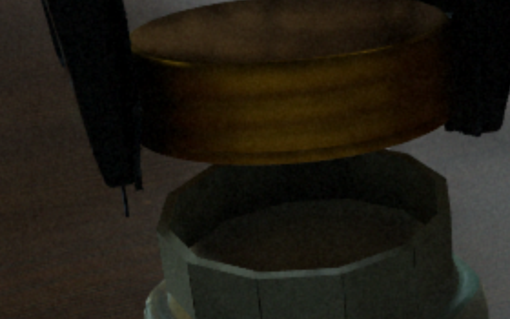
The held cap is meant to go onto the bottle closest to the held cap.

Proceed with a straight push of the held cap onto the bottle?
Not yet. Tilt the held cap's rear end 7 degrees towards the camera, pivoting on its bottom. Move the held cap 11.6 mm towards the camera. Then slide it straight on.
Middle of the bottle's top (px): (306, 203)
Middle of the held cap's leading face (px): (297, 113)
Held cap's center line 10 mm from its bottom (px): (289, 35)
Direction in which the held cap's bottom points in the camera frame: [0.04, 0.93, 0.36]
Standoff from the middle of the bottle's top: 6.9 mm
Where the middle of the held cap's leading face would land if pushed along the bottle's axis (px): (302, 162)
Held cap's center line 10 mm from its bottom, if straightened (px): (289, 37)
